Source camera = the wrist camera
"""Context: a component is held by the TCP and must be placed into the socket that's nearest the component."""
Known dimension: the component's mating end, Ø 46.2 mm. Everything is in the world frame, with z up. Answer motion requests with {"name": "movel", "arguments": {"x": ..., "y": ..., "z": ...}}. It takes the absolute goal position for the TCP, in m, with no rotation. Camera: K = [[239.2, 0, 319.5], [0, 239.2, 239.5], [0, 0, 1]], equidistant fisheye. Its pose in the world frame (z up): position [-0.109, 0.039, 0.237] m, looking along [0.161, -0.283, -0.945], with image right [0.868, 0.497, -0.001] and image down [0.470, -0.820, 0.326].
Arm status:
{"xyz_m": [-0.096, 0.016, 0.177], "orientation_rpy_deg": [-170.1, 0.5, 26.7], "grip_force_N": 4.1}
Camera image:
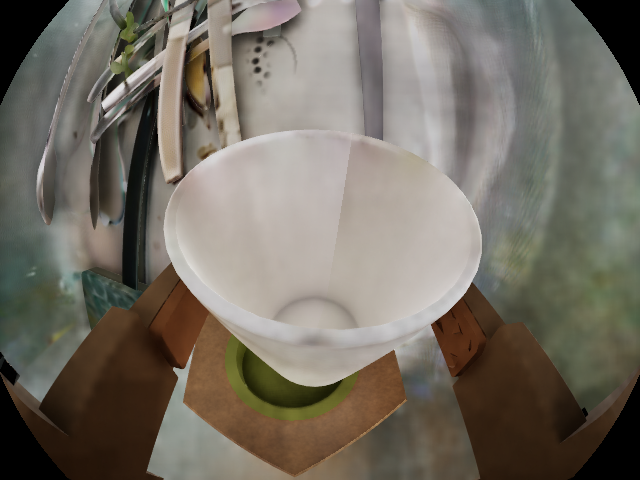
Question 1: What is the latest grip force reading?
4.1 N

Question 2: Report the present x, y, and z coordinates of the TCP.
[-0.096, 0.016, 0.177]

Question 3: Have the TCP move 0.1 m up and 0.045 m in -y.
{"name": "movel", "arguments": {"x": -0.096, "y": -0.029, "z": 0.277}}
